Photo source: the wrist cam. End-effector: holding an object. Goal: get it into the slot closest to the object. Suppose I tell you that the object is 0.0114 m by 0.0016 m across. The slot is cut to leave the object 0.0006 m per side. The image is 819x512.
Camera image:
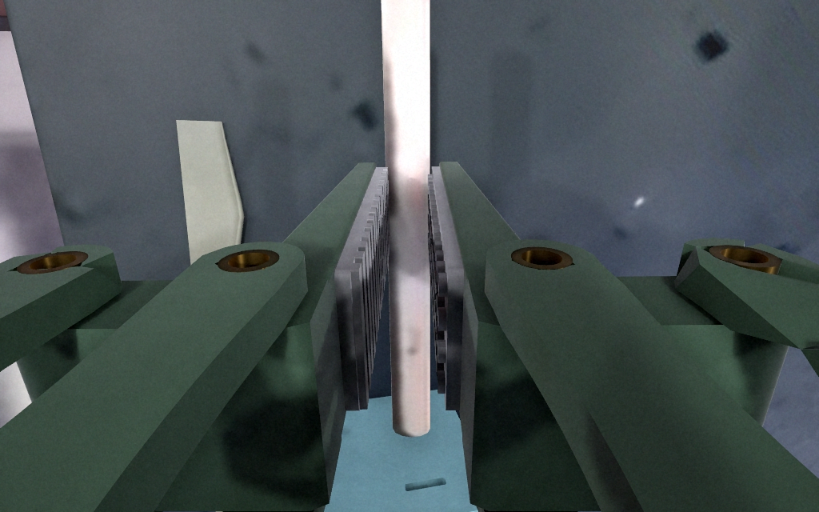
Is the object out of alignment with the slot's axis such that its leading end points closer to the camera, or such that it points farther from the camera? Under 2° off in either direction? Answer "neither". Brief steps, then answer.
If it were straight, the object would be seen about 52° from end-on
It's seen about 53° from end-on
Its rear end leans 53 - 52 = 1° farther from the camera, so its leading end points closer to the camera
Answer: neither
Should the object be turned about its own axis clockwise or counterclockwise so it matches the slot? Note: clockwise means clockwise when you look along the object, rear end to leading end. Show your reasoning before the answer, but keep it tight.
Across its leading end, its midline runs from (395, 436) to (427, 436)
Matched to the slot, that would run from (396, 438) to (426, 433)
So it's rolled about 14° clockwise
Answer: counterclockwise
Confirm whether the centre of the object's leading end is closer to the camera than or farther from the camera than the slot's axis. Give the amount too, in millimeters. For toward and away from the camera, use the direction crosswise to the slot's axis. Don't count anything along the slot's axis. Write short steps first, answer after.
Leading end at (411, 436), slot at (425, 484)
Gap along the axis ≈ 12.9 mm
Pushed straight in, it lands at (411, 470)
Its miss has a component of 13.4 px farther from the camera
Scale that way ≈ 2.43 px/mm
Offset = 13.4 / 2.43 = 5.5 mm
Answer: 5.5 mm farther
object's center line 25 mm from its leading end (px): (410, 362)
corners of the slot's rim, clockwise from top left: (403, 484), (444, 477), (446, 484), (405, 491)
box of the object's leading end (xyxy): [395, 434, 427, 437]
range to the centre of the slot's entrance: 15.8 cm
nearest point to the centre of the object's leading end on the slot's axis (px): (425, 448)
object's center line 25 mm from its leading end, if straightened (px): (410, 363)
